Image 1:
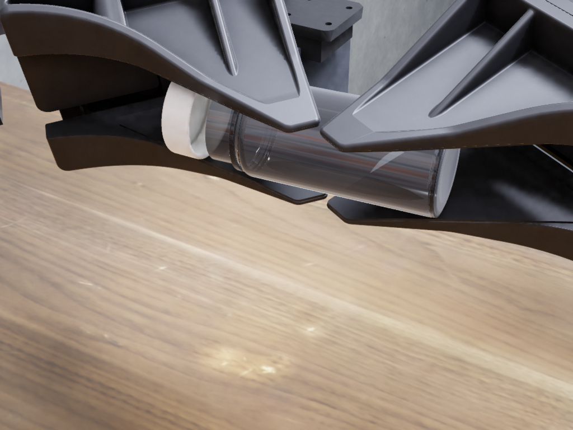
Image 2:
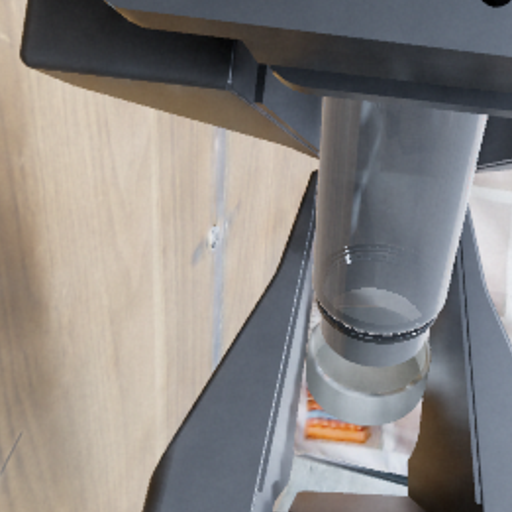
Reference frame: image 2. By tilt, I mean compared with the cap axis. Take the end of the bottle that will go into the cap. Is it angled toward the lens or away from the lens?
Away from the lens
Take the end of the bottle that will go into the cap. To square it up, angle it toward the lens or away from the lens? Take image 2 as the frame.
Toward the lens
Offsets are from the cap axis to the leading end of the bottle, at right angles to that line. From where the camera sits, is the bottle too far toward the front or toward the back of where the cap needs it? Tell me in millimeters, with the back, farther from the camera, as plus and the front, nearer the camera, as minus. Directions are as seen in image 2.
+1.9 mm
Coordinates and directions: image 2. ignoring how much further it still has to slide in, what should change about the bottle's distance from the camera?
make it closer
